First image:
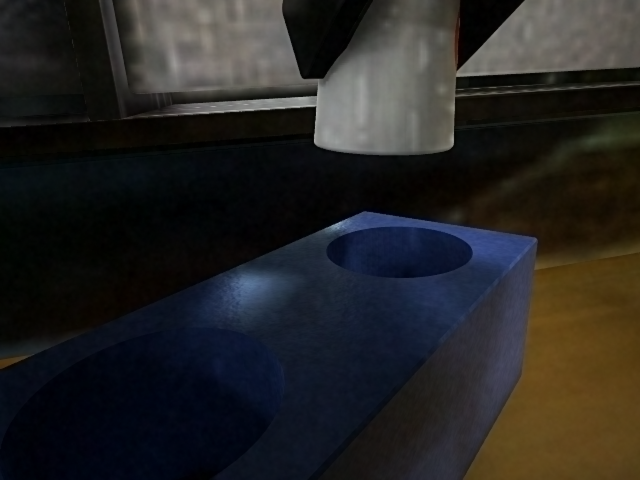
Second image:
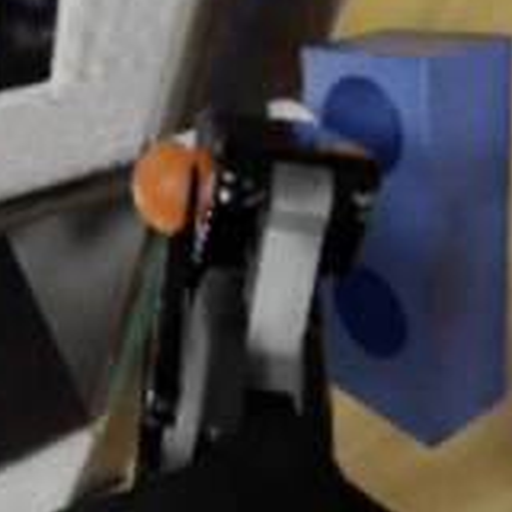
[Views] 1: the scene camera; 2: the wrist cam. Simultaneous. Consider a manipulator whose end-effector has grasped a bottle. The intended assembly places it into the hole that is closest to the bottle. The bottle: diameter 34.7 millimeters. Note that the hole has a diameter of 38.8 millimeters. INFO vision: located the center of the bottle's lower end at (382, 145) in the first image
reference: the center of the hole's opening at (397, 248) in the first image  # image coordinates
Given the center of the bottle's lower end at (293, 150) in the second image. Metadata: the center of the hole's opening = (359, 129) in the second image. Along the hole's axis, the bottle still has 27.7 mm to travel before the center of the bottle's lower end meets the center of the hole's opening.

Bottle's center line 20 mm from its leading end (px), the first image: (386, 60)
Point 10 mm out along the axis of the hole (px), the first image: (397, 212)
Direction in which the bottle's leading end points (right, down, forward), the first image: [0.00, 0.94, 0.34]
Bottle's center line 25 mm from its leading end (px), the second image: (235, 168)
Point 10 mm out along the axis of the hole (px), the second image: (339, 136)
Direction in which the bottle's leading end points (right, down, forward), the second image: [0.80, -0.24, 0.55]
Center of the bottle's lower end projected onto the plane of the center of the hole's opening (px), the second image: (352, 131)
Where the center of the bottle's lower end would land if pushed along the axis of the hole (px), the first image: (382, 247)
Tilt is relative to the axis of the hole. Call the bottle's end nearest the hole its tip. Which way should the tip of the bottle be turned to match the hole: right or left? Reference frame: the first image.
Right
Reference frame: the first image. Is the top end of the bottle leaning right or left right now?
Right
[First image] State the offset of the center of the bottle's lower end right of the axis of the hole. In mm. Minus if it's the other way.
-4.0
